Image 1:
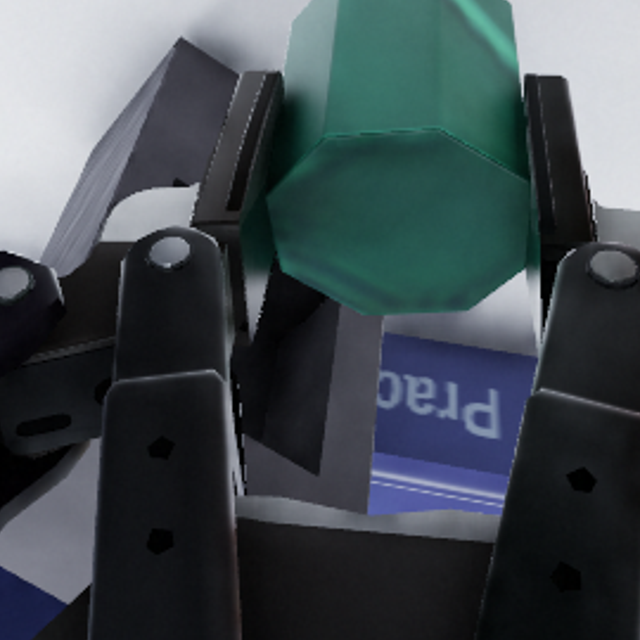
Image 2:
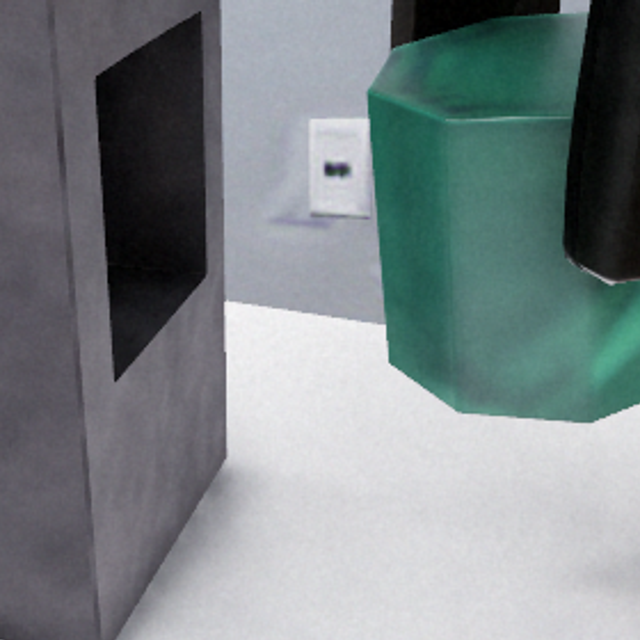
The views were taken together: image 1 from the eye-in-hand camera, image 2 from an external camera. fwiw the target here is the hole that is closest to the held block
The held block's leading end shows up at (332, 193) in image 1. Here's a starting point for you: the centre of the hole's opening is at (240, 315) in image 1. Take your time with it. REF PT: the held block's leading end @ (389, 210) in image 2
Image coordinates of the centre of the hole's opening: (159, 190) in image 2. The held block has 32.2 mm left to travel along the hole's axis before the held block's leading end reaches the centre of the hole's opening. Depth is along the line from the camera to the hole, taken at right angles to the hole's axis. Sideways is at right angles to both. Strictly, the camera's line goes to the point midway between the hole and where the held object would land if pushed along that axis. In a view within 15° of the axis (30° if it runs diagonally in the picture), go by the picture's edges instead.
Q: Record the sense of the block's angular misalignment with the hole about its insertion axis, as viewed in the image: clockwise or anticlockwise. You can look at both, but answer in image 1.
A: anticlockwise
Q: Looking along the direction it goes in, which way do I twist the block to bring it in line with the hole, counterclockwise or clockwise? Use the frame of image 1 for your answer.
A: Twist it 5.8° clockwise.
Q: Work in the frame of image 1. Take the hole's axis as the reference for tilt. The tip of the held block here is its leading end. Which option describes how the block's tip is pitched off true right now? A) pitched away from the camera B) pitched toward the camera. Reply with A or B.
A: A
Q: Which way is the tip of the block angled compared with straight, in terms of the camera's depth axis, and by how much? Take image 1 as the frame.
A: Away from the camera, 4.5°
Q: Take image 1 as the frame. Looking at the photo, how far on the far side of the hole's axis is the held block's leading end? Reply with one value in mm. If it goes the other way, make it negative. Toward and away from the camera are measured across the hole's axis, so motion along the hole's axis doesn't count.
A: 0.1
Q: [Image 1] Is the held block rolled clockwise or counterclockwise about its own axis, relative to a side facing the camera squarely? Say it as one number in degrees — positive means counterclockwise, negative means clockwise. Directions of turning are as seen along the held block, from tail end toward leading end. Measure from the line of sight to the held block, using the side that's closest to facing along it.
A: 29.9
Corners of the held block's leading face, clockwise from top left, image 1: (299, 84), (381, 132), (371, 321), (272, 268)
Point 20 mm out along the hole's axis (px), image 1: (304, 250)
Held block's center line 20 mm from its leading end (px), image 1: (407, 126)
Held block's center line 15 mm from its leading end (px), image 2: (507, 210)
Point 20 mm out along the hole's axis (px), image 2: (295, 201)
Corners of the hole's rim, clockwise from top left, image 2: (94, 75), (201, 9), (207, 274), (113, 386)
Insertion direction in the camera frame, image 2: [-0.90, -0.12, 0.41]
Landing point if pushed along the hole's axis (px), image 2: (166, 192)
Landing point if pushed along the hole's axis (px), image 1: (228, 301)
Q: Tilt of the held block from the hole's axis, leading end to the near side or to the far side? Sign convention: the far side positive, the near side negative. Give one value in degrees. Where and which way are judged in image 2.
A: 2.7
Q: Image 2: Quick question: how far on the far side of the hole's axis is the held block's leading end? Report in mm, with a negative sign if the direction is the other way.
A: 3.2
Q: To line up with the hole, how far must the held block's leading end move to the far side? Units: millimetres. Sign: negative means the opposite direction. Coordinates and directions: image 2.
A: -3.2
